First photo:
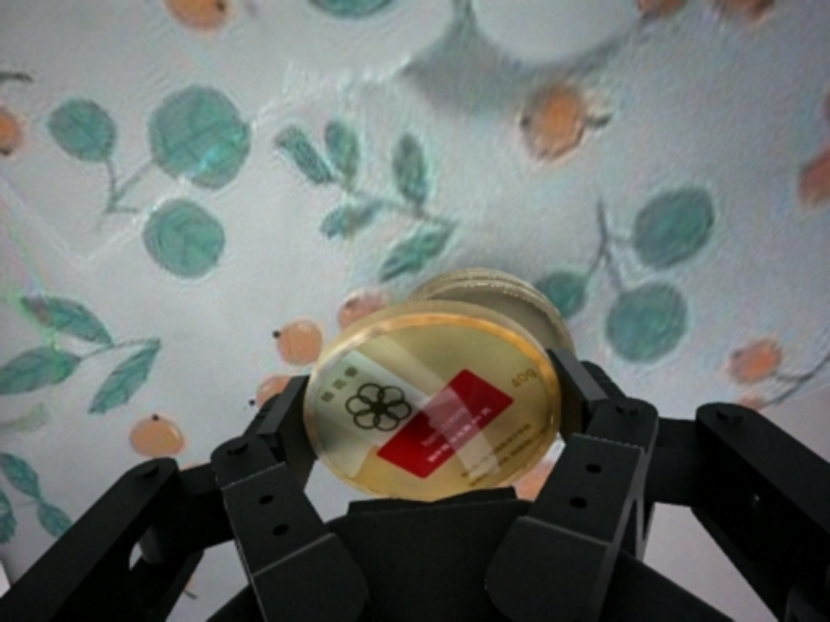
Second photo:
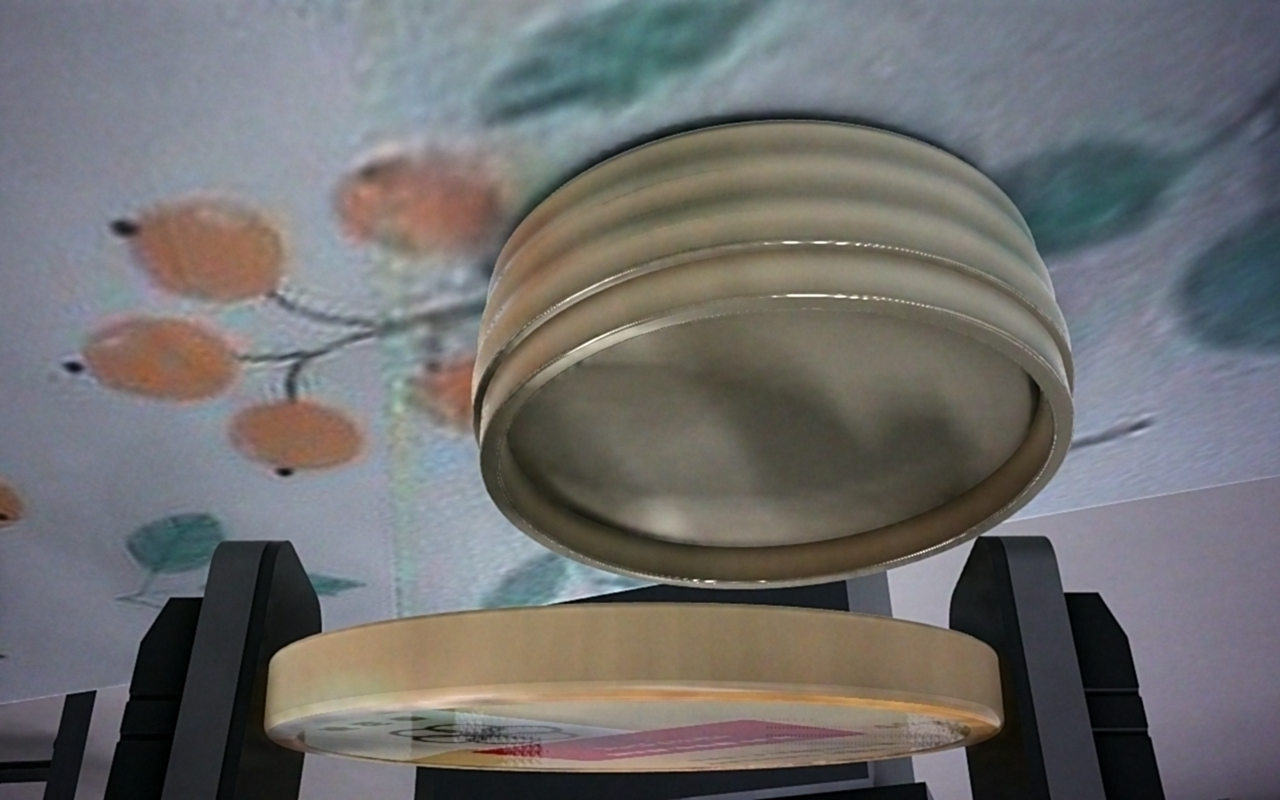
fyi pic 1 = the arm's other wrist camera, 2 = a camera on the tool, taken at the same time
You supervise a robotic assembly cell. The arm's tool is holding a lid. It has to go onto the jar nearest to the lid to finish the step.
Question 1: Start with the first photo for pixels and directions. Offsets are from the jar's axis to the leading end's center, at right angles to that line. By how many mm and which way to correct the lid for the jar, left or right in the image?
16.9 mm right
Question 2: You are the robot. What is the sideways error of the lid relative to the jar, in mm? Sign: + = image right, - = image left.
-16.9 mm
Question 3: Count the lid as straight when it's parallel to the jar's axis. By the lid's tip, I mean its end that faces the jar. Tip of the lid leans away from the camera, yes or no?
No
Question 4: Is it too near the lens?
Yes
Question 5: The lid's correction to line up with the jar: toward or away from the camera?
Away
